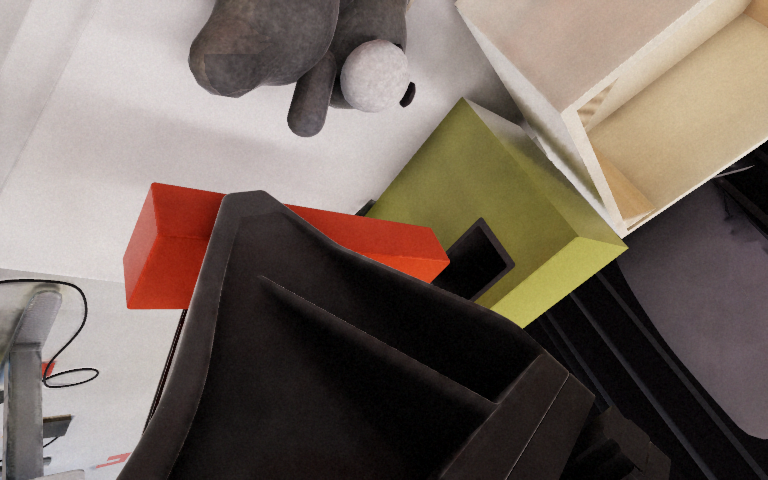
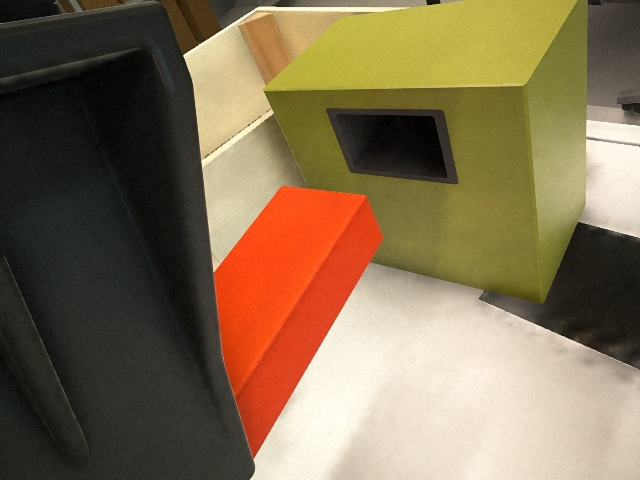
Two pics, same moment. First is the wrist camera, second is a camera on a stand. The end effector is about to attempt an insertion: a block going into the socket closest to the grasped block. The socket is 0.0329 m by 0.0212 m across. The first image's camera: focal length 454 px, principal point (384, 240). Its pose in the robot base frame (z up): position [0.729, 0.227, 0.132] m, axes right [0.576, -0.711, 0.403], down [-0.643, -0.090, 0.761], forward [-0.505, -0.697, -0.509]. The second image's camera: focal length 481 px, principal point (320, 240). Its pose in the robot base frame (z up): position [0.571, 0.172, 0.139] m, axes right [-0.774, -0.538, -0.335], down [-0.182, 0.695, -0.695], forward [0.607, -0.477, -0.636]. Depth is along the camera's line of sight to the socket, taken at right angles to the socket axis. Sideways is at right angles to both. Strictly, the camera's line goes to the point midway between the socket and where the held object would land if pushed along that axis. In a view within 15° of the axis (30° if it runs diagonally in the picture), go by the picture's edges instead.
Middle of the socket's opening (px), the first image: (464, 270)
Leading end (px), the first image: (417, 268)
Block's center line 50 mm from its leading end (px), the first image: (294, 259)
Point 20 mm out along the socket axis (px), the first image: (433, 268)
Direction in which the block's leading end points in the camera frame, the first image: [0.75, 0.09, 0.65]
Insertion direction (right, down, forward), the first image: [0.71, 0.09, 0.70]
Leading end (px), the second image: (331, 210)
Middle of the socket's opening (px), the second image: (390, 145)
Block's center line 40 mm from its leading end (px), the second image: (247, 334)
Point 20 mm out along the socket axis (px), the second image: (356, 188)
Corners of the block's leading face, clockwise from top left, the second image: (281, 184), (367, 193), (385, 238), (303, 224)
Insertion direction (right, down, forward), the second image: [0.54, -0.70, 0.48]
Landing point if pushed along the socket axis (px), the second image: (386, 141)
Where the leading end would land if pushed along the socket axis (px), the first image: (468, 272)
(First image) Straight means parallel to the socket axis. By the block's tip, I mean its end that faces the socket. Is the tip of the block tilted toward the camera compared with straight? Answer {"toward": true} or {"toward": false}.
{"toward": true}
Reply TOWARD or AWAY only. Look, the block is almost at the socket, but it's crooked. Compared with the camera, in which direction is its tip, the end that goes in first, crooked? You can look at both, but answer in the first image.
TOWARD
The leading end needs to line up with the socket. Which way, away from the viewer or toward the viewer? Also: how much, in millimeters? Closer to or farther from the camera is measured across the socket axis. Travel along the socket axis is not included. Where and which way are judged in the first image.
Away, 1.6 mm
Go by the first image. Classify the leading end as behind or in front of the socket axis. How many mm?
In front, 1.6 mm
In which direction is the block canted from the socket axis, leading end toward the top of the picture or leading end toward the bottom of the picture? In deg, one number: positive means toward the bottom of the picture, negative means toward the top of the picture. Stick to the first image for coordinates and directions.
0
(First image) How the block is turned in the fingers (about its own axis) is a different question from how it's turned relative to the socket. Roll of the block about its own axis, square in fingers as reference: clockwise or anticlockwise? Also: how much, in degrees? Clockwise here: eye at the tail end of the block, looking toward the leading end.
Clockwise, 7°
